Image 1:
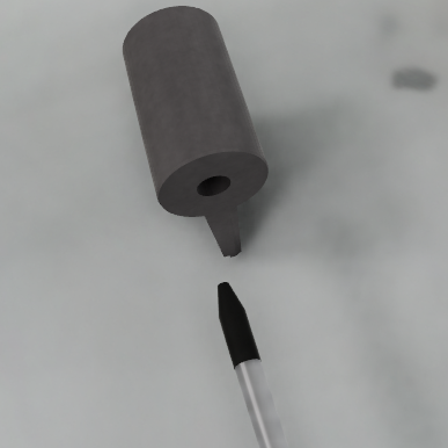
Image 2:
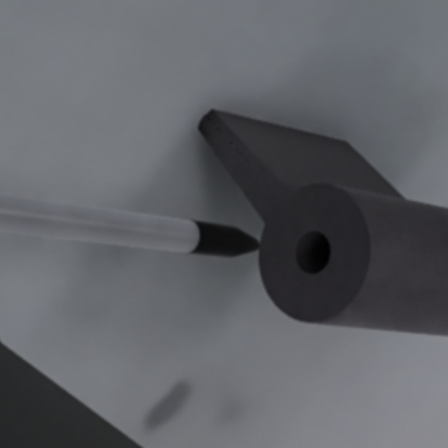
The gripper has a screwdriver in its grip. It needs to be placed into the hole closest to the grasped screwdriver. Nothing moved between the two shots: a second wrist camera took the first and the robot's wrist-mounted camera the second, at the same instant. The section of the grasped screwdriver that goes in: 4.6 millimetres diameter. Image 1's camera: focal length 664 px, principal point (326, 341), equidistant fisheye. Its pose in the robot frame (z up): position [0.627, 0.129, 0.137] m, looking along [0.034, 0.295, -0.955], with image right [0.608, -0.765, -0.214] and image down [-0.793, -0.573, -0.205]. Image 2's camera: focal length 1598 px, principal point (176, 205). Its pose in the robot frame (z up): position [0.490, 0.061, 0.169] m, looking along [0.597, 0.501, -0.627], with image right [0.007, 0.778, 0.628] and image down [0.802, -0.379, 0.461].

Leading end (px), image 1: (222, 282)
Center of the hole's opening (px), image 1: (213, 186)
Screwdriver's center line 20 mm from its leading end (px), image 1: (256, 393)
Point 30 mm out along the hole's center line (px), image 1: (259, 331)
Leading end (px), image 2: (256, 245)
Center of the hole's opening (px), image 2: (313, 252)
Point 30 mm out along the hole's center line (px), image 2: (184, 233)
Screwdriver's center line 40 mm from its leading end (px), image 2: (53, 218)
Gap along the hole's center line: 21.4 mm
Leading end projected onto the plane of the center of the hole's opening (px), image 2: (344, 258)
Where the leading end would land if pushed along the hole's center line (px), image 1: (191, 178)
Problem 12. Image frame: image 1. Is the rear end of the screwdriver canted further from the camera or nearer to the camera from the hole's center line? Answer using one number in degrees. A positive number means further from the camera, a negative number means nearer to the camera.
-0.9
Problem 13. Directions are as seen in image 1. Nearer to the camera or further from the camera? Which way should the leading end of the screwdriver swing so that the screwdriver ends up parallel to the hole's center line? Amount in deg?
Nearer, 0.9°
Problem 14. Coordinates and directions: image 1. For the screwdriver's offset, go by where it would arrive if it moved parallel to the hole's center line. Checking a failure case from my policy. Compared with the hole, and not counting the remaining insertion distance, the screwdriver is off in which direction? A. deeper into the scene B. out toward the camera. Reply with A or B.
B
